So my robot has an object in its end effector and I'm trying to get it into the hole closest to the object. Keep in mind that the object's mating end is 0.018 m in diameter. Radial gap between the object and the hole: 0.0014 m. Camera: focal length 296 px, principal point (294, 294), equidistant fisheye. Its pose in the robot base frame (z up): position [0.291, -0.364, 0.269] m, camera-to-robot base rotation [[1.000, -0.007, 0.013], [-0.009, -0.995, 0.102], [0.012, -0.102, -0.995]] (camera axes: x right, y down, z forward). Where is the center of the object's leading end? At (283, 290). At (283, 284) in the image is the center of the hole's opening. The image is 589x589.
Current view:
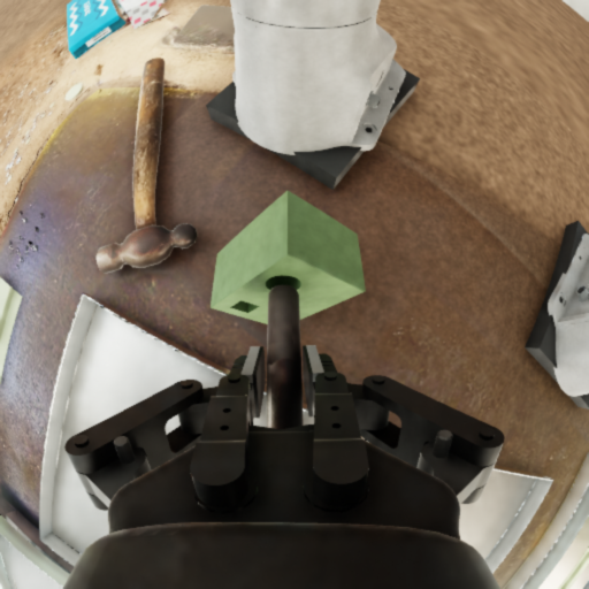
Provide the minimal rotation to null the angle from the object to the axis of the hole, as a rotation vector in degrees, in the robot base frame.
[1, 0, 0]
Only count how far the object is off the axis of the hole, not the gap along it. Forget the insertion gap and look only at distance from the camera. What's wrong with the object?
Too far from the camera.
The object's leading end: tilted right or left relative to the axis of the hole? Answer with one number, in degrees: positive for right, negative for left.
-0.3
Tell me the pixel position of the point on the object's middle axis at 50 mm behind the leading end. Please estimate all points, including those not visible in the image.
(284, 375)
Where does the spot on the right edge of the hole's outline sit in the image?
(301, 284)
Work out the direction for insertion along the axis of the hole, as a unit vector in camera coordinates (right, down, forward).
[-0.01, -0.90, 0.44]
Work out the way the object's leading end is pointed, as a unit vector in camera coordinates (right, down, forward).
[-0.02, -0.89, 0.45]
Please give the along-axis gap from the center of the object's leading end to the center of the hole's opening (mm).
2.5 mm
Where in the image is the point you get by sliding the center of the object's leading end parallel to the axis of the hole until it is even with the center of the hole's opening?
(283, 287)
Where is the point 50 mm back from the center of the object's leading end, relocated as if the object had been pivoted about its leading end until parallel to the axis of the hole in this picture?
(283, 375)
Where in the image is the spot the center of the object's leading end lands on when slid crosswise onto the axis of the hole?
(283, 288)
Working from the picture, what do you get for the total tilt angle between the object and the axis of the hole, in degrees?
0.7°
